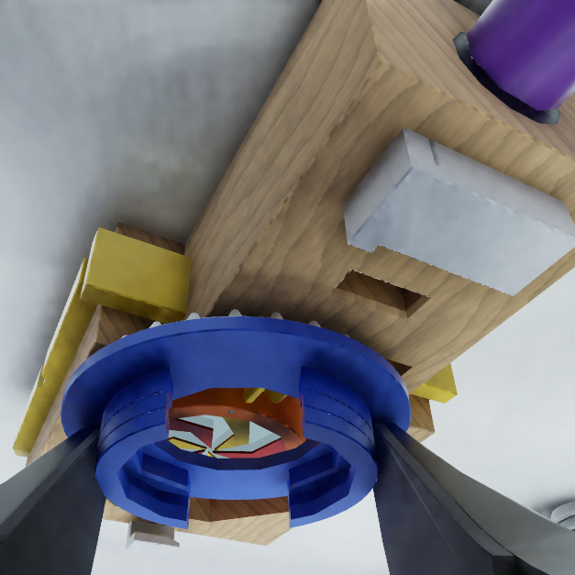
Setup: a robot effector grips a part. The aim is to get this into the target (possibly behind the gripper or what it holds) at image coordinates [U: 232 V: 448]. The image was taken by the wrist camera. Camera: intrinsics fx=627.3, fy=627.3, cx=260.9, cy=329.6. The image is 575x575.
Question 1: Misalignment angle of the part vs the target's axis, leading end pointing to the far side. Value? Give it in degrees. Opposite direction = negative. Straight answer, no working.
0
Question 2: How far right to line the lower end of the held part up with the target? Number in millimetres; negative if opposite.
-1.2
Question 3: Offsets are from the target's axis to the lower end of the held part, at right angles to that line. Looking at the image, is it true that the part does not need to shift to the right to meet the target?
Yes
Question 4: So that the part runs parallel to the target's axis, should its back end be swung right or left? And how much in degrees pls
Left, 1 degree
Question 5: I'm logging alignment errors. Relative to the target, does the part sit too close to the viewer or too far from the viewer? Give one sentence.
It sits too close to the viewer.
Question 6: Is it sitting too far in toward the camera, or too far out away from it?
Too far in toward the camera
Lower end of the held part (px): [237, 402]
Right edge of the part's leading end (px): [386, 403]
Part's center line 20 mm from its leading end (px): [237, 480]
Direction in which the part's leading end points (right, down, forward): [-0.02, -0.80, 0.61]
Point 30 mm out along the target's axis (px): [229, 558]
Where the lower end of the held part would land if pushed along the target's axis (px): [237, 397]
